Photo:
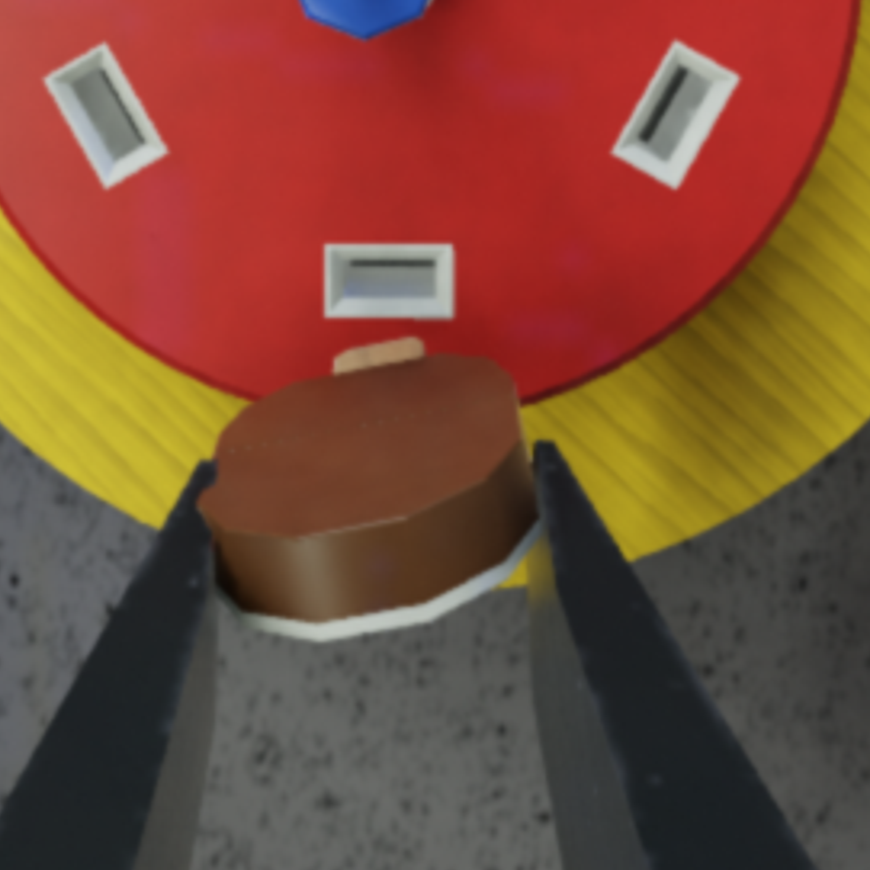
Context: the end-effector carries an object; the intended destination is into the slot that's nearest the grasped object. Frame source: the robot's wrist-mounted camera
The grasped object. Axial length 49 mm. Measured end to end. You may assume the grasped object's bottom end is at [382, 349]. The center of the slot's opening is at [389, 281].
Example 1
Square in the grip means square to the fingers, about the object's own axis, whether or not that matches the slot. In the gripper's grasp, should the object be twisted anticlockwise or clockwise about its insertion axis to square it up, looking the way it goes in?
Clockwise
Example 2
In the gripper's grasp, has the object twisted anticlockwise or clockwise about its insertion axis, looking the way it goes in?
Anticlockwise
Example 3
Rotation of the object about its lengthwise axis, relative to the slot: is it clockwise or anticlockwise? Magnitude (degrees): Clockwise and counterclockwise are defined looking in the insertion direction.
anticlockwise, 11.7 deg
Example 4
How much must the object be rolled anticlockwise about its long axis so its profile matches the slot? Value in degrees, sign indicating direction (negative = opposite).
-11.7
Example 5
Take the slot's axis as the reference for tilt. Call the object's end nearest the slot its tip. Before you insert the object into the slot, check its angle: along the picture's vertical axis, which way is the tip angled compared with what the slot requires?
Up
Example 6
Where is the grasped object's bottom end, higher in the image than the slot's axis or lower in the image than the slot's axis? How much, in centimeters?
lower, 0.46 cm
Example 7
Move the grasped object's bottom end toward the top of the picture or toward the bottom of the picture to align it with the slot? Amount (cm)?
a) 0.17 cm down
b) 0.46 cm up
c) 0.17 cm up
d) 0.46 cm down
b
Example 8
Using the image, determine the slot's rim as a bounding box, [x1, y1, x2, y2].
[334, 253, 443, 308]
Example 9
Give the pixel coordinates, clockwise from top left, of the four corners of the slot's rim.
[334, 253], [443, 254], [443, 308], [334, 307]
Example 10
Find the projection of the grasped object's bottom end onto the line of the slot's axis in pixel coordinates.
[385, 304]
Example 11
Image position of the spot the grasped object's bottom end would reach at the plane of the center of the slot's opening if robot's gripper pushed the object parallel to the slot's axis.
[386, 323]
